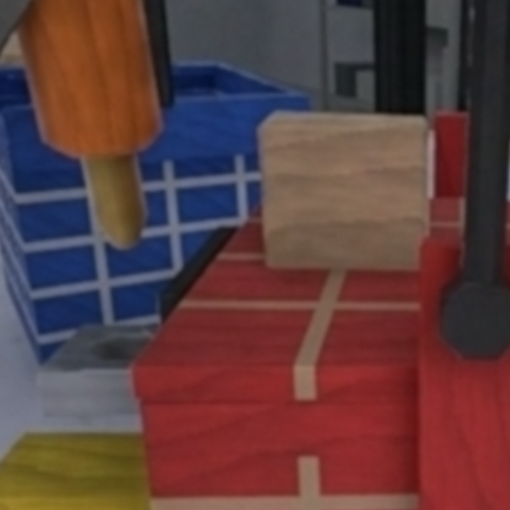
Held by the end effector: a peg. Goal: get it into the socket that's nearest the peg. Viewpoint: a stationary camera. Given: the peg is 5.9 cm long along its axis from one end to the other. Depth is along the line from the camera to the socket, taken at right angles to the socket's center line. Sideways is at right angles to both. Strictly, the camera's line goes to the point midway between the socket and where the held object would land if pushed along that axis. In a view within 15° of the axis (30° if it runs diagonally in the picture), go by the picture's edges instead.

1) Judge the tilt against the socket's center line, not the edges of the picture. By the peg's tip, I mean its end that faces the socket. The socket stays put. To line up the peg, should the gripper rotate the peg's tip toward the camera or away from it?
Rotate the tip 8° toward the camera.

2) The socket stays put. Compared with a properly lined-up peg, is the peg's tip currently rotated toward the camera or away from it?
The tip is rotated 8° away from the camera.

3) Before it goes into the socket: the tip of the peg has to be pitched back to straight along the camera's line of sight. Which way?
Toward the lens

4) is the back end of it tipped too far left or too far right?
left

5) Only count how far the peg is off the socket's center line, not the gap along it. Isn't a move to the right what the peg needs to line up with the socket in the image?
No
